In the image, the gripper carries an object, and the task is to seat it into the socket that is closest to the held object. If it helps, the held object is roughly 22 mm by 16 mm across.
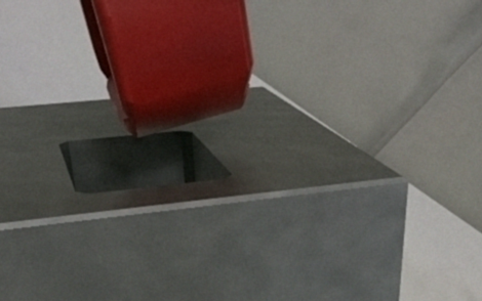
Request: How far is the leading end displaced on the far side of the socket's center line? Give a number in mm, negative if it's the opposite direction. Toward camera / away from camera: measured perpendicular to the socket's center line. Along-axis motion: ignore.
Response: 1.2
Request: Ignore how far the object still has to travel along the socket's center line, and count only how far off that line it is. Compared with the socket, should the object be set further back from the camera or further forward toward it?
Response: Further forward
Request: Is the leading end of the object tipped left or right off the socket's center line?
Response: right
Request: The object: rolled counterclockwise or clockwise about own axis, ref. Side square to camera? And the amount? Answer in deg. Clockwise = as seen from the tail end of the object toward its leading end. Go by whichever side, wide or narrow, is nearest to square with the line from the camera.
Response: 9 degrees counterclockwise
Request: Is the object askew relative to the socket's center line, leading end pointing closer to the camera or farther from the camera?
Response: farther
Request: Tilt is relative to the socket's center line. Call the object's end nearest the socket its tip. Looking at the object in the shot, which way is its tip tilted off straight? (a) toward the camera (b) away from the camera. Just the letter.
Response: b
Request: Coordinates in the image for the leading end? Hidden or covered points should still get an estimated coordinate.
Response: (181, 110)
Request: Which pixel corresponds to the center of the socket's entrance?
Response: (139, 158)
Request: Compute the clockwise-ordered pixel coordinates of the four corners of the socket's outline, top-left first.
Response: (57, 141), (190, 129), (235, 177), (76, 195)
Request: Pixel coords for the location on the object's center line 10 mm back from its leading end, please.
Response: (162, 29)
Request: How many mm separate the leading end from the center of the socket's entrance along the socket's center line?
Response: 5.4 mm
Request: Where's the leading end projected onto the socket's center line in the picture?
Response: (135, 115)
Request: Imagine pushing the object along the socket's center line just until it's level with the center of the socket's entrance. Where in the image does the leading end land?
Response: (184, 153)
